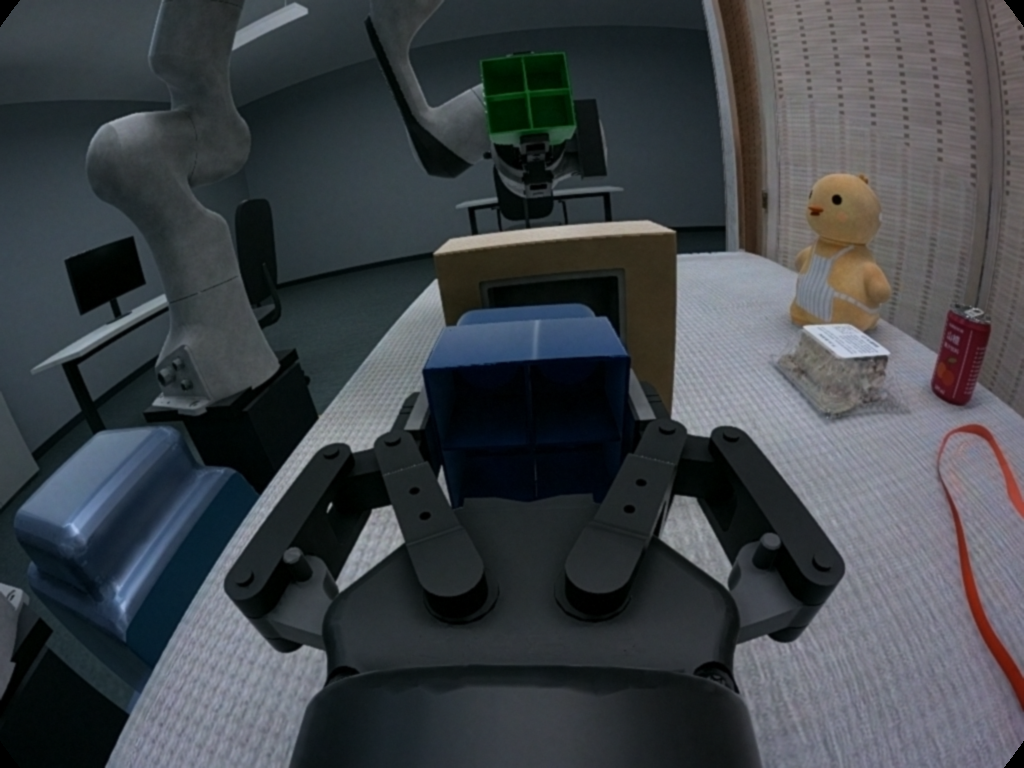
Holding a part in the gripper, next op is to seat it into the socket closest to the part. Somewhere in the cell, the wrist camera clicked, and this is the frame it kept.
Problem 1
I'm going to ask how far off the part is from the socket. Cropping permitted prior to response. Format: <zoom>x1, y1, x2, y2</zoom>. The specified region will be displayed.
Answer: <zoom>350, 160, 690, 500</zoom>
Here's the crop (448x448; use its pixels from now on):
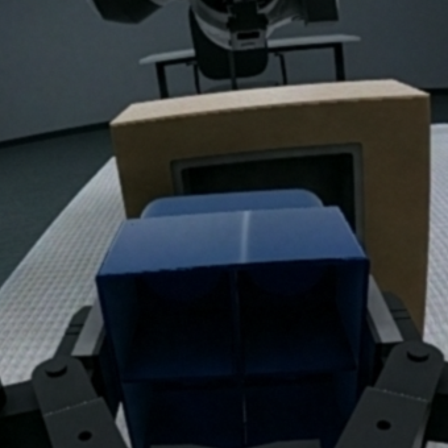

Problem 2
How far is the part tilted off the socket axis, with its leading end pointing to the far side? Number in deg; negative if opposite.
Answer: -1

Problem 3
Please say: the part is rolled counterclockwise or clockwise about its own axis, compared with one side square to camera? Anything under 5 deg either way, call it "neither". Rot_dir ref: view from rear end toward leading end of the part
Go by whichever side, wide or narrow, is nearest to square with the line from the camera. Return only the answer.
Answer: neither

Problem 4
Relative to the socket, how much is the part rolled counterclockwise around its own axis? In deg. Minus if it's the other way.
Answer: -2

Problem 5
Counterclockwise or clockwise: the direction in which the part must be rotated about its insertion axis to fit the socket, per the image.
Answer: counterclockwise
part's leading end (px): x=236, y=276
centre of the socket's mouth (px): x=274, y=239
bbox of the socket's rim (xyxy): [180, 152, 356, 319]
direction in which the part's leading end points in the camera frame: [0.03, -0.47, 0.88]
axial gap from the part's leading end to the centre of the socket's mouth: 2.82 cm
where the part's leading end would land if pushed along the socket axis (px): x=235, y=245
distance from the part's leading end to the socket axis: 1.50 cm
